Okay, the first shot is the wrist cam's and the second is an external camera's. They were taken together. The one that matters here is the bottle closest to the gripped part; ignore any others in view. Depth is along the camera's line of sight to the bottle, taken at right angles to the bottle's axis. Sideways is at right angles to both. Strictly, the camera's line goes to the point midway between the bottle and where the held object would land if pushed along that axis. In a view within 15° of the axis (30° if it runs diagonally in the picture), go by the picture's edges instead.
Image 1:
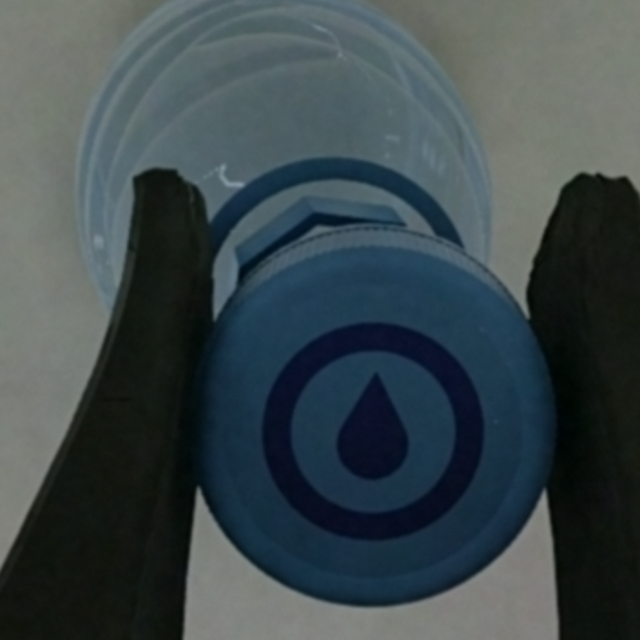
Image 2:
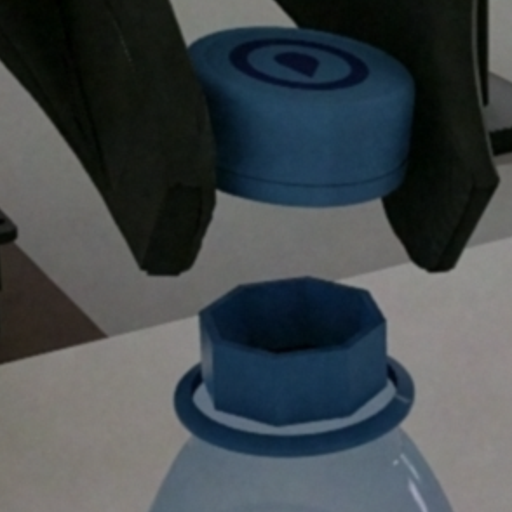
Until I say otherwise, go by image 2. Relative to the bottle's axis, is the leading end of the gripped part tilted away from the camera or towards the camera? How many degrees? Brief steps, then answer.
If it were straight, the gripped part would be seen about 69° from end-on
It's seen about 67° from end-on
Its rear end leans 69 - 67 = 2° towards the camera, so its leading end points away from the camera
Final answer: 2° away

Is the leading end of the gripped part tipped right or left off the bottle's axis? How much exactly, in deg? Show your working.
Leading end at (287,158)
10 mm back along its center line: (296,87)
If it were straight, that would be at (284,86)
The difference has a component of 11.4 px right
At about 7.74 px/mm, that's 11.4 / 7.74 = 1.5 mm
Its rear end leans asin(1.5 / 10) = 9° that way, so its leading end points left
Final answer: 9° left
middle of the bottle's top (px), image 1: (342,325)
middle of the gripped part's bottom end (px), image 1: (371,394)
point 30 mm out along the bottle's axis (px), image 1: (383,417)
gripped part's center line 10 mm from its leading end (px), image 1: (372,422)
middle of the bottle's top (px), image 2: (292,315)
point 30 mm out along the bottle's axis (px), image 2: (285,106)
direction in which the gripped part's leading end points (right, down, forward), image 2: [-0.13, 0.93, 0.33]
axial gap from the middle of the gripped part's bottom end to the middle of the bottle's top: 22.7 mm
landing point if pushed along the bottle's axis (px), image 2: (292,315)
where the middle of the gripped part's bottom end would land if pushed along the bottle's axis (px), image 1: (341,328)

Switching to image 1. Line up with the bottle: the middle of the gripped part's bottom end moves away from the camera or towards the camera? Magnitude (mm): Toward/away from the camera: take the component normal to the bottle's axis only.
0.2 mm towards

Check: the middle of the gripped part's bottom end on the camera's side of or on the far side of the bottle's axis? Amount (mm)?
0.2 mm to the far side
